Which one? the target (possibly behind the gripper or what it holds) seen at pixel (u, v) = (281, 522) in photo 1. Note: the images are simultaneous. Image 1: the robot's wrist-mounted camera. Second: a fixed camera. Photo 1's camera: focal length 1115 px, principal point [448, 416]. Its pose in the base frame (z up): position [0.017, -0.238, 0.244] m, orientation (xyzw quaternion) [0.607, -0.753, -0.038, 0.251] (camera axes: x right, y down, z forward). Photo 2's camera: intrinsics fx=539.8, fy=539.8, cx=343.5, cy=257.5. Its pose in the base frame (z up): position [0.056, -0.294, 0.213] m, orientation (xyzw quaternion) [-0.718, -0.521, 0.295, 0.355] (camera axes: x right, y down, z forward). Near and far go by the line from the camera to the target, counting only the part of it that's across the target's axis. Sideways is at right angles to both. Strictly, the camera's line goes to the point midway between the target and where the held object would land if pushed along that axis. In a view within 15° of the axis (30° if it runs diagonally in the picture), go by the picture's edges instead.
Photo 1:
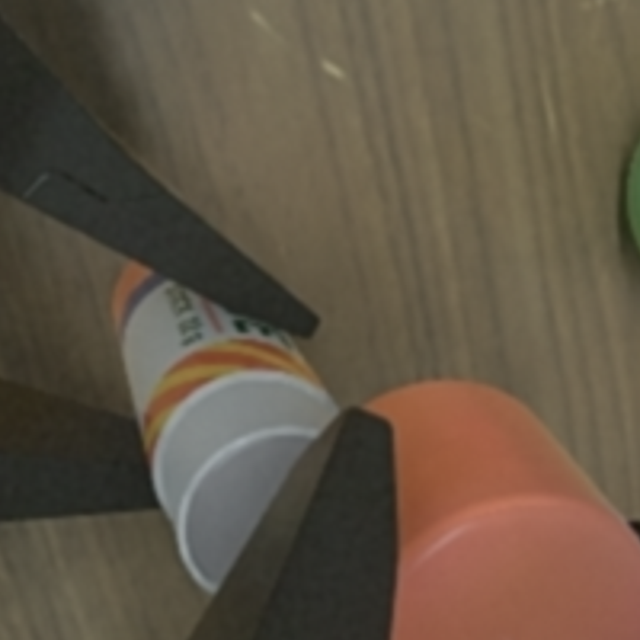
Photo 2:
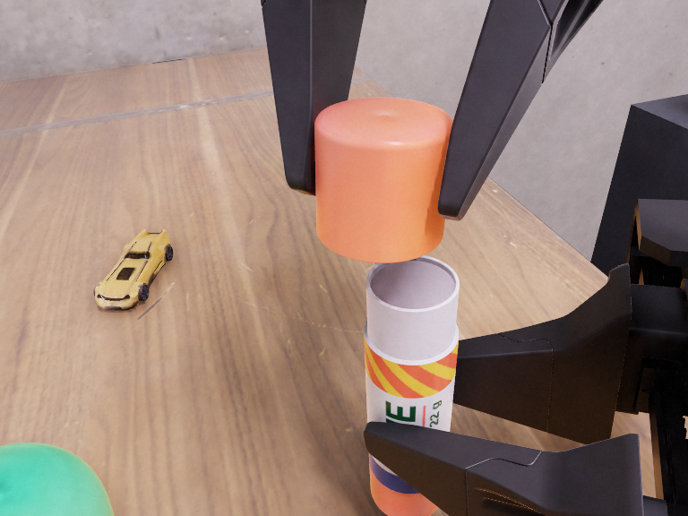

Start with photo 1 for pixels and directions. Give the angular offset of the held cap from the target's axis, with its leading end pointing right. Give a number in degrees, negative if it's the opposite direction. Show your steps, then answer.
Leading end at [433, 507]
20 mm back along its center line: [496, 617]
If it were straight, that would be at [509, 610]
The difference has a component of 14.9 px left
At about 11.88 px/mm, that's 14.9 / 11.88 = 1.3 mm
Its tail end leans asin(1.3 / 20) = 4° that way, so its leading end points right
Answer: 4
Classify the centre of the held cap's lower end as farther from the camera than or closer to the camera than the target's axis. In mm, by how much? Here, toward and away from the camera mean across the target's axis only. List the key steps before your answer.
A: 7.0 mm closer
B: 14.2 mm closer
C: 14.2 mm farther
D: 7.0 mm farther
Photo 1: leading end at [433, 507], target at [281, 522]
Photo 2: leading end at [379, 228], target at [412, 280]
Let g be the gap along the axis, d the offset away from photo 1's camera, and s the offset to the right in photo 1
s ≈ 15.1 mm
In photo 1 it looks 4.9 mm out along the axis: 0.49 g + 0.87 d - 0.1 s = 4.9
In photo 2 it looks 11.0 mm out along the axis: 0.79 g + 0.47 d - 0.39 s = 11.0
Solving: g = 25.6 mm, d = -7.0 mm
Answer: A
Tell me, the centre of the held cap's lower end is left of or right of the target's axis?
right
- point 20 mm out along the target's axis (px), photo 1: [319, 607]
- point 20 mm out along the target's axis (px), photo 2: [413, 215]
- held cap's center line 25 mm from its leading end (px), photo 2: [384, 115]
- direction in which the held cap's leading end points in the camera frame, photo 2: [0.00, 0.84, 0.55]
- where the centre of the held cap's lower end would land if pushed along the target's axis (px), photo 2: [381, 317]
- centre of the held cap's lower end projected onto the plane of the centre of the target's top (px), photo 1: [365, 414]
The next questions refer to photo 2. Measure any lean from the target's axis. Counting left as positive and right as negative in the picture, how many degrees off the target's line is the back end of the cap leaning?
-3°
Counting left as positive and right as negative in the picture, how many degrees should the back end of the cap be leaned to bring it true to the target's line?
3°
